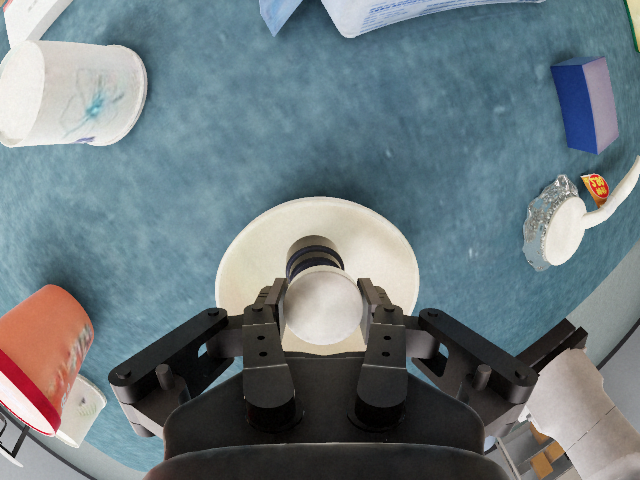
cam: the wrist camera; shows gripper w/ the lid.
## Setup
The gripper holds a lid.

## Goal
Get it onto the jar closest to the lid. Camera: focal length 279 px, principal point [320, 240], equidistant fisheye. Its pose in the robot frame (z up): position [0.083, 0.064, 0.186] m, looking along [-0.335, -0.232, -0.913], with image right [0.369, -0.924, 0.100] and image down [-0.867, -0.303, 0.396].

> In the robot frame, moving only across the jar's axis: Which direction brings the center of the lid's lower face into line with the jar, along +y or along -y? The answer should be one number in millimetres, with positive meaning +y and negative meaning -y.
-2
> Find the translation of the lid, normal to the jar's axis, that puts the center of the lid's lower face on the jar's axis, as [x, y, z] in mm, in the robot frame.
[-5.7, -1.6, 0.0]
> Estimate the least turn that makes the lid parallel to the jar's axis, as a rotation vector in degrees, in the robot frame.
[11, -12, 0]
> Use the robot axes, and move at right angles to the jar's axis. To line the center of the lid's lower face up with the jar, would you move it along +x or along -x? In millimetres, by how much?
6 mm -x
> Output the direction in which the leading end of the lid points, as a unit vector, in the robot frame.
[-0.21, -0.19, -0.96]
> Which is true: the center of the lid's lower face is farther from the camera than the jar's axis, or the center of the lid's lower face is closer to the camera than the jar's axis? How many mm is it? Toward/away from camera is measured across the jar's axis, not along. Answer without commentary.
6 mm closer
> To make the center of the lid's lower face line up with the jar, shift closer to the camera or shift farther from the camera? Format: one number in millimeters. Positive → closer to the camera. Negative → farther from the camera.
-6
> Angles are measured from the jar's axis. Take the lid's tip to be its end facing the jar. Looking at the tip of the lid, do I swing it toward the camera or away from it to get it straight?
Toward
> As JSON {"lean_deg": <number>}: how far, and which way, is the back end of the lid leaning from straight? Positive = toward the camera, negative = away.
{"lean_deg": 16}
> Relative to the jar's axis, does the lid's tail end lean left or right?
left
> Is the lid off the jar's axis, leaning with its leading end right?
yes
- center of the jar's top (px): [317, 282]
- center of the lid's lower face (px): [322, 301]
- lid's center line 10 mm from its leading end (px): [323, 308]
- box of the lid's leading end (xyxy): [285, 265, 360, 334]
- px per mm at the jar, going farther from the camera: 1.3
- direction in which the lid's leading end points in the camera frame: [0.00, -0.14, 0.99]
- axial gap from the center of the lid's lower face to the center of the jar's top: 28 mm
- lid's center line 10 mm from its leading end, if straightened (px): [325, 312]
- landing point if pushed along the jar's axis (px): [317, 274]
